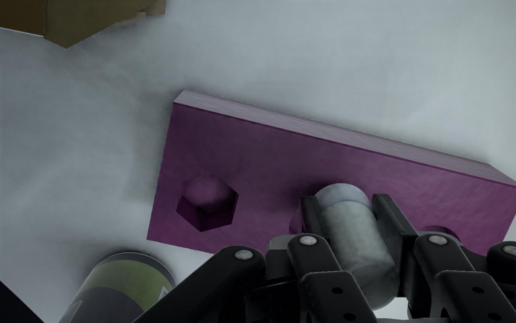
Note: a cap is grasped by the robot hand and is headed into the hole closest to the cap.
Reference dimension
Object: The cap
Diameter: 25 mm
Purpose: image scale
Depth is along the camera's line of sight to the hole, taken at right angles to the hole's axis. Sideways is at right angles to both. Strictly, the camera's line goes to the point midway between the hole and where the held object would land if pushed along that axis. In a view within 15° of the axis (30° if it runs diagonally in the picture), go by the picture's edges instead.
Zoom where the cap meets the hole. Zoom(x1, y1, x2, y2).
zoom(230, 63, 490, 323)
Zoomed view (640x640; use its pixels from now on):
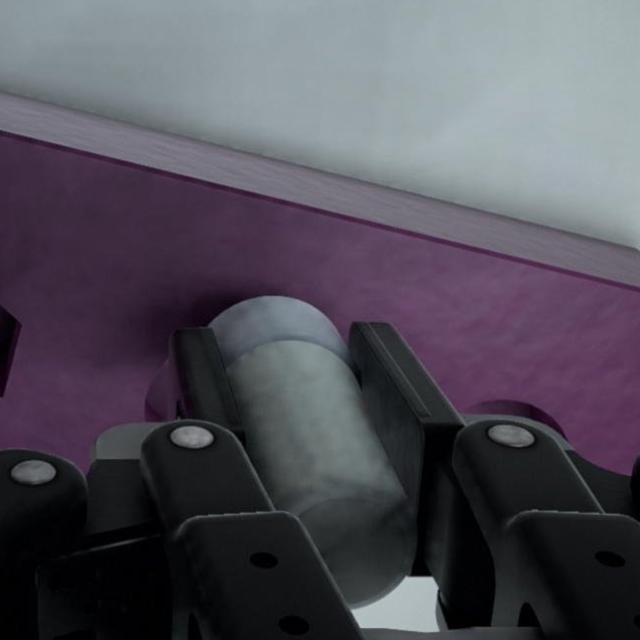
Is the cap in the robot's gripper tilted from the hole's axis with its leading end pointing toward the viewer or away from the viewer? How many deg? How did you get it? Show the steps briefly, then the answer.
Leading end at x=267, y=366
50 mm back along its center line: x=340, y=545
If it were straight, that would be at x=343, y=543
The difference has a component of 1.5 px away from the viewer
At about 7.14 px/mm, that's 1.5 / 7.14 = 0.2 mm
Its rear end leans asin(0.2 / 50) = 0° that way
Answer: 0 deg
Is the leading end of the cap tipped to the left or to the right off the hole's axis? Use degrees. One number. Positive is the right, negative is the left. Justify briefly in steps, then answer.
Leading end at x=267, y=366
50 mm back along its center line: x=340, y=545
If it were straight, that would be at x=343, y=543
The difference has a component of 4.2 px to the left
At about 8.46 px/mm, that's 4.2 / 8.46 = 0.5 mm
Its rear end leans asin(0.5 / 50) = 1° that way, so its leading end points to the right
Answer: 1
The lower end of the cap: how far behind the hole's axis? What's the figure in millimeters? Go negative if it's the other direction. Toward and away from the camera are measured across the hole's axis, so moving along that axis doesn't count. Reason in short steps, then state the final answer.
Leading end at x=267, y=366, hole at x=224, y=409
Gap along the axis ≈ 13.9 mm
Pushed straight in, it lands at x=253, y=332
Its miss has a component of 62.9 px toward the viewer
Scale that way ≈ 5.12 px/mm
Offset = 62.9 / 5.12 = 12.3 mm
Answer: -12.3
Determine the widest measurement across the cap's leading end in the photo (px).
155 px
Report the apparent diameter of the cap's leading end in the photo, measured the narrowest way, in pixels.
138 px
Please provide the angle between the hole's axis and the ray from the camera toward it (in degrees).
28 deg
